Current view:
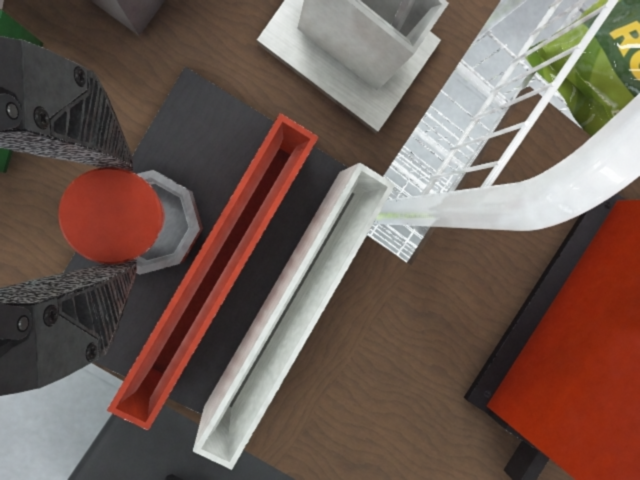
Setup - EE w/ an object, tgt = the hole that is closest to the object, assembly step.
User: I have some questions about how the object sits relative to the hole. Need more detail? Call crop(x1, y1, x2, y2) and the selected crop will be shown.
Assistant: crop(60, 140, 230, 310)
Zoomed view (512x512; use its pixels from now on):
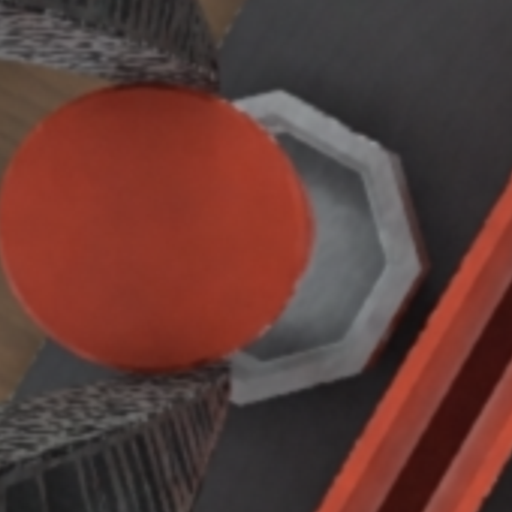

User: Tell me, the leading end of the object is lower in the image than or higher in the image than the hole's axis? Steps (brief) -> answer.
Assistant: Leading end at x=212, y=227, hole at x=260, y=247
Gap along the axis ≈ 30.8 mm
Pushed straight in, it lands at x=257, y=226
Its miss has a component of 21.3 px toward the top of the picture
Scale that way ≈ 5.45 px/mm
Offset = 21.3 / 5.45 = 3.9 mm
Final answer: Higher

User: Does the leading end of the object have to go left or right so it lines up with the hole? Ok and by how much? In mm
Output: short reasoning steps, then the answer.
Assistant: Leading end at x=212, y=227, hole at x=260, y=247
Gap along the axis ≈ 30.8 mm
Pushed straight in, it lands at x=257, y=226
Its miss has a component of 2.1 px left
Scale that way ≈ 5.69 px/mm
Offset = 2.1 / 5.69 = 0.4 mm
Final answer: Right, 0.4 mm
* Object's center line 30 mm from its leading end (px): x=159, y=228
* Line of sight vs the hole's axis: 13°
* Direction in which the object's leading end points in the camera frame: [-0.17, -0.06, 0.98]
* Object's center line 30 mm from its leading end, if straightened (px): x=153, y=228
